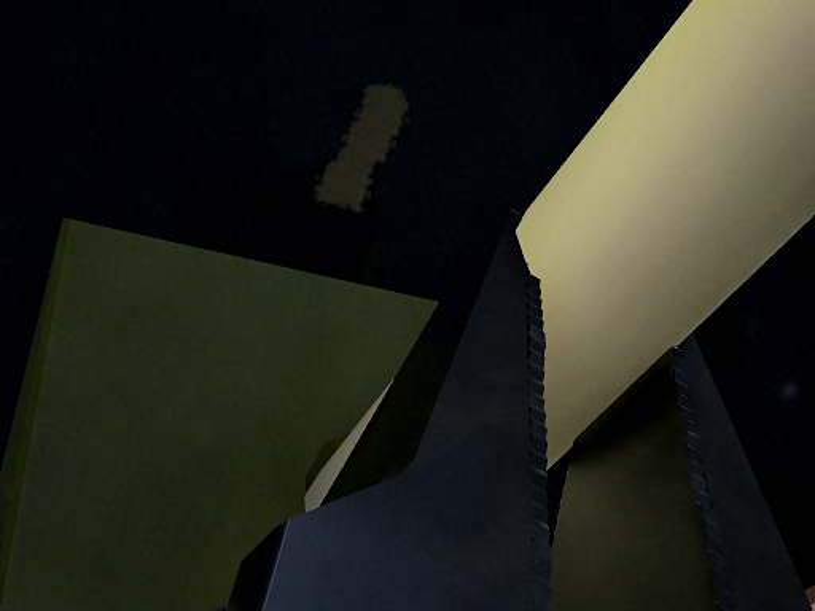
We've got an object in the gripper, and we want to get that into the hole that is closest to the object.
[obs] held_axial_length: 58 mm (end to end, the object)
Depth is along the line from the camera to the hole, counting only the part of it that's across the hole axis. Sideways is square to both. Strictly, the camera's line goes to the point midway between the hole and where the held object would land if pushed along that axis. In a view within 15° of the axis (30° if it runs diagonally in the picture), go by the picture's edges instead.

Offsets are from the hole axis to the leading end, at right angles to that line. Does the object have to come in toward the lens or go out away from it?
out

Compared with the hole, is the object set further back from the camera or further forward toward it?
Further forward

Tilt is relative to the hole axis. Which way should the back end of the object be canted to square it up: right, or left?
It should be canted left.

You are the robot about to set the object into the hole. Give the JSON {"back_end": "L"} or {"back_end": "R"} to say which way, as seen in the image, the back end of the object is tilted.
{"back_end": "R"}
